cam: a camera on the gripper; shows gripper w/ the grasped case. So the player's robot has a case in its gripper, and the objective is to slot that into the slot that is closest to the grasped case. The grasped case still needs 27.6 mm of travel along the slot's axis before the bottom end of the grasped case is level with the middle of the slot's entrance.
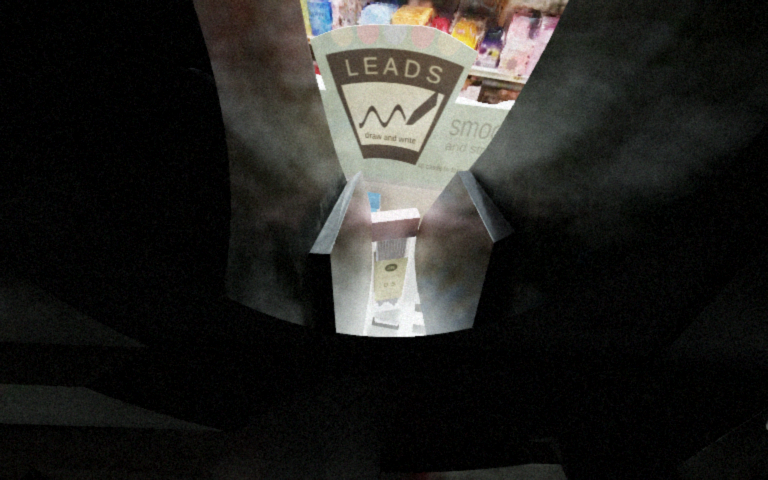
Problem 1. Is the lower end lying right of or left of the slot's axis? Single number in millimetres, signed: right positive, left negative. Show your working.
Lower end at (386, 306), slot at (385, 323)
Gap along the axis ≈ 27.6 mm
Pushed straight in, it lands at (385, 323)
Its miss has a component of 0.5 px left
Scale that way ≈ 1.56 px/mm
Offset = 0.5 / 1.56 = 0.3 mm
Final answer: -0.3
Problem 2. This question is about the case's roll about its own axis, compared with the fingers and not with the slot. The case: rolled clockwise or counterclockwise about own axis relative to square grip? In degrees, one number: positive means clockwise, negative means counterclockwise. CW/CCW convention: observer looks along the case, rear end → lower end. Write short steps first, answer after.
Across its lower end, its midline runs from (370, 309) to (401, 304)
Square in the fingers, that would run from (370, 305) to (402, 307)
So it's rolled about 12° counterclockwise
Final answer: -12
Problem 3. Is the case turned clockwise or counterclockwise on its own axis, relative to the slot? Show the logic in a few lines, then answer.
Across its lower end, its midline runs from (370, 309) to (401, 304)
Matched to the slot, that would run from (370, 303) to (402, 309)
So it's rolled about 20° counterclockwise
Final answer: counterclockwise
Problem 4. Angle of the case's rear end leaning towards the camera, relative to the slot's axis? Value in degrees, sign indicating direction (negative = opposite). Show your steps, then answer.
If it were straight, the case would be seen about 22° from end-on
It's seen about 25° from end-on
Its rear end leans 25 - 22 = 3° farther from the camera, so its lower end points closer to the camera
Final answer: -3
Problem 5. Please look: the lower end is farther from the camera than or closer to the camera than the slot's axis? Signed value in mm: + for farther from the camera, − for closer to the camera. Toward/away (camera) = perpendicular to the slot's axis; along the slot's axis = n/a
0.2
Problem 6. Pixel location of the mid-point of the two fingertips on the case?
(393, 226)
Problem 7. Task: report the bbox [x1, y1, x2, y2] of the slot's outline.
[371, 317, 399, 329]
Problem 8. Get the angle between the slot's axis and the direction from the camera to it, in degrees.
19
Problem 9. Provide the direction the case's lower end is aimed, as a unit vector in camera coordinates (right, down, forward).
[-0.03, 0.63, 0.78]
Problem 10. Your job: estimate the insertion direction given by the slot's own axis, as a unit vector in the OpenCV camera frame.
[-0.02, 0.58, 0.81]
